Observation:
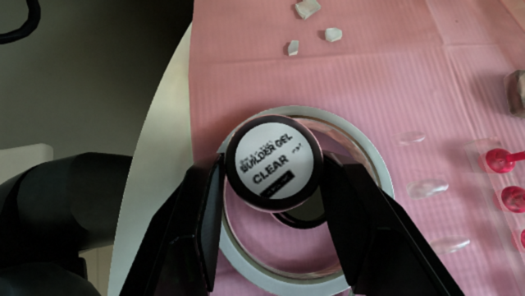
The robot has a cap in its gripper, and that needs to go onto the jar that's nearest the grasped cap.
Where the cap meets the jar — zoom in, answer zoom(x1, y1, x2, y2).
zoom(140, 26, 410, 296)
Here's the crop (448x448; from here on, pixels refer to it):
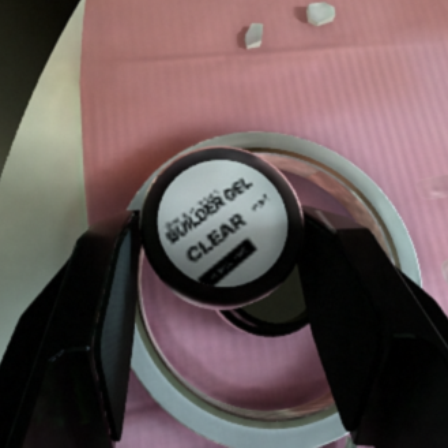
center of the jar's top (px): (276, 265)
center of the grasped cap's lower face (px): (218, 235)
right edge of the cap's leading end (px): (290, 236)
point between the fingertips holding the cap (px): (216, 218)
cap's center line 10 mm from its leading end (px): (221, 226)
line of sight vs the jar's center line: 15°

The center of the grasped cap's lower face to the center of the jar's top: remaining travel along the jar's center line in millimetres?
Hard to tell from nearly end-on: about 0 to 8 mm. A look from the side would help.
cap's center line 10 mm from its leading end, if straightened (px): (222, 226)
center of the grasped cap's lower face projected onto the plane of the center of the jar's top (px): (217, 238)

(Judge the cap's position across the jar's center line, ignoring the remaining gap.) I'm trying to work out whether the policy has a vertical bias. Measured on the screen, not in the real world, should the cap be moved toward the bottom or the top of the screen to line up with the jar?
Bottom

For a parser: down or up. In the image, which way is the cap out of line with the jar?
up
